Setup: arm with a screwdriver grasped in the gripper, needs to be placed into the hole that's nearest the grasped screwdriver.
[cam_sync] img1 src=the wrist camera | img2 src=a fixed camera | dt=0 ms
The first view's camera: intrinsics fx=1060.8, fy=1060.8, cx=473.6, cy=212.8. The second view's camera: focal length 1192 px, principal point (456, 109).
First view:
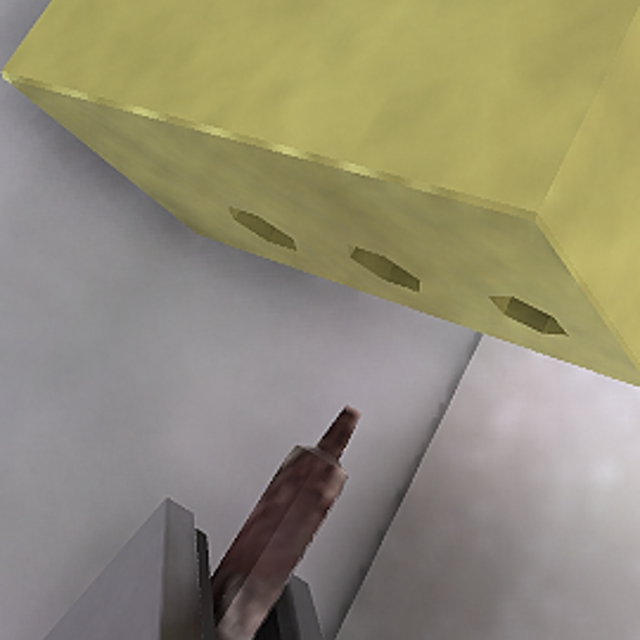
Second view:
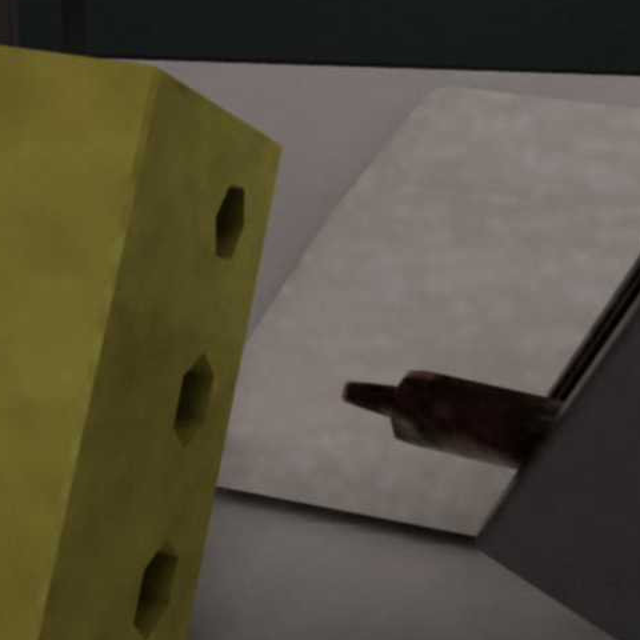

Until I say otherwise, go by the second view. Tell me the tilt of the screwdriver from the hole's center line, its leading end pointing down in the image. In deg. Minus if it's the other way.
-2
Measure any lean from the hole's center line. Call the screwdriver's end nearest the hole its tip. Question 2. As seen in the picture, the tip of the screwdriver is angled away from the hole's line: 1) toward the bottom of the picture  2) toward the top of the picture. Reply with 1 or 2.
2
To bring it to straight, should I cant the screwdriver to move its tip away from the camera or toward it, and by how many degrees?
Tip toward the camera, 4°
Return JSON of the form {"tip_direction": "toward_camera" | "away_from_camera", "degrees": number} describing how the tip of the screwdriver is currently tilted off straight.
{"tip_direction": "away_from_camera", "degrees": 4}
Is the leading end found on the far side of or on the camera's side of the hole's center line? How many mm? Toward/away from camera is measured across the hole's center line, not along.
far side, 2.5 mm
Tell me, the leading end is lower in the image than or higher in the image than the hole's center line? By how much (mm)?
higher, 4.1 mm
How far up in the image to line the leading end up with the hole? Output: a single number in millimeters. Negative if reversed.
-4.1
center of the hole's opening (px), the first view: (384, 268)
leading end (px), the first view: (354, 409)
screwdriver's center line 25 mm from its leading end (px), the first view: (234, 605)
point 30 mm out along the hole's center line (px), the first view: (263, 494)
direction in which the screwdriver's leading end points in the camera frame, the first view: [0.49, -0.80, 0.35]
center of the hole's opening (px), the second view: (194, 400)
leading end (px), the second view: (345, 391)
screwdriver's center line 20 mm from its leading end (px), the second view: (511, 428)
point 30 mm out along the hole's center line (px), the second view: (446, 446)
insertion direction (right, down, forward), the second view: [-0.98, -0.13, 0.17]
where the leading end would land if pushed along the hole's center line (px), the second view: (209, 366)
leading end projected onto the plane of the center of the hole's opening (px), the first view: (418, 286)
